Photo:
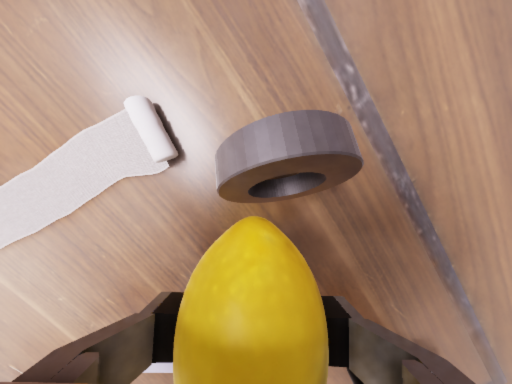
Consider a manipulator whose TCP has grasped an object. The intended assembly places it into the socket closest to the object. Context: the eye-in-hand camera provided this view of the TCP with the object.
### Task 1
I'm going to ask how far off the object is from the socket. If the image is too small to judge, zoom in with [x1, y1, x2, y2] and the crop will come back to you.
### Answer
[100, 94, 390, 384]
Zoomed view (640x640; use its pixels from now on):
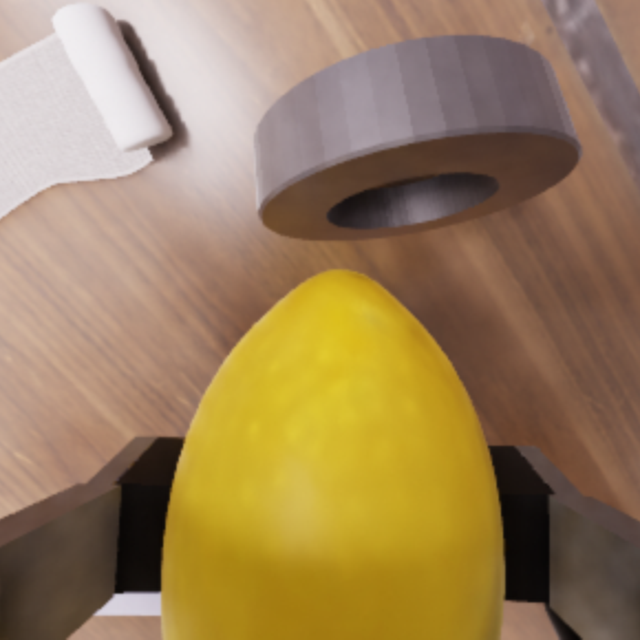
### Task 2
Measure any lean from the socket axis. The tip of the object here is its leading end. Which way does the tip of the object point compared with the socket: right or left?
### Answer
Right
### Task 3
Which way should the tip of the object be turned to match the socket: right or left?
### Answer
Left
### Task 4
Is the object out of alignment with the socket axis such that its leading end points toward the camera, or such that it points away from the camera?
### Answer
Toward
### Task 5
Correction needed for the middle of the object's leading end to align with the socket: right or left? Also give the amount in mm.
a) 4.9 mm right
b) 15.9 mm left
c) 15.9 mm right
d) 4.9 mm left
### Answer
c
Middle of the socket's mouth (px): (410, 206)
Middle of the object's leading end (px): (341, 269)
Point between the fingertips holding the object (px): (336, 469)
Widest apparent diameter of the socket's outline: 176 px
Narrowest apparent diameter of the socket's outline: 46 px
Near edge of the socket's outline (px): (417, 176)
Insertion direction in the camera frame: [-0.14, -0.96, 0.26]
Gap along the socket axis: 10.4 mm
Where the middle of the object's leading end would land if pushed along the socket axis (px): (334, 220)
